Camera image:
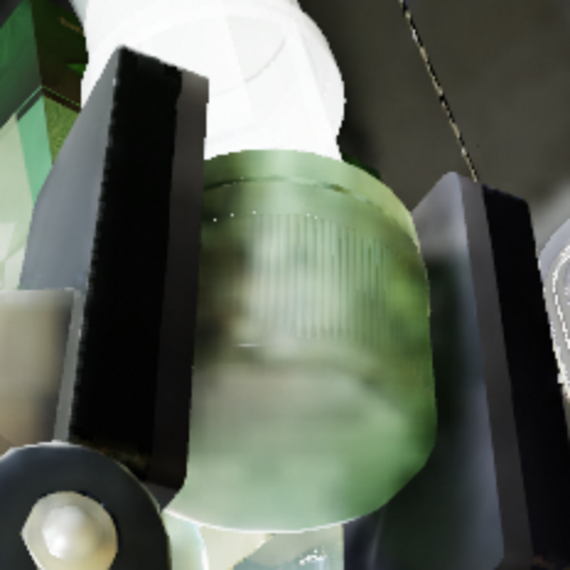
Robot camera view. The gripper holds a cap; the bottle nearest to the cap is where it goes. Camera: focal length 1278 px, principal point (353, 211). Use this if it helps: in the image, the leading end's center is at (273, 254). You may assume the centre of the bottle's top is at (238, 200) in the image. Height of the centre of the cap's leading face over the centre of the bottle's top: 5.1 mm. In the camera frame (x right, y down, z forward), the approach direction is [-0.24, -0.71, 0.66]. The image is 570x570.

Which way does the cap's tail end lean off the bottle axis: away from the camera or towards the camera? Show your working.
If it were straight, the cap would be seen about 49° from end-on
It's seen about 47° from end-on
Its tail end leans 49 - 47 = 2° towards the camera, so its leading end points away from the camera
So: towards
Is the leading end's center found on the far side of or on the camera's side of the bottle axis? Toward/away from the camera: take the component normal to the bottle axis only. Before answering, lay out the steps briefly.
Leading end at (273, 254), bottle at (238, 200)
Gap along the axis ≈ 5.1 mm
Pushed straight on, it lands at (261, 211)
Its miss has a component of 16.6 px away from the camera
Scale that way ≈ 7.8 px/mm
Offset = 16.6 / 7.8 = 2.1 mm
So: far side
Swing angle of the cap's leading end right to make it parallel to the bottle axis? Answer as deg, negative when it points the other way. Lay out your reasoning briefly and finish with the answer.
Leading end at (273, 254)
20 mm back along its center line: (269, 451)
If it were straight, that would be at (325, 449)
The difference has a component of 54.6 px left
At about 13.42 px/mm, that's 54.6 / 13.42 = 4.1 mm
Its tail end leans asin(4.1 / 20) = 12° that way, so its leading end points right
So: -12
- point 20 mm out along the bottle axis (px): (285, 385)
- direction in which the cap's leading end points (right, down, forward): [-0.03, -0.71, 0.70]
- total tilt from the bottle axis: 12°
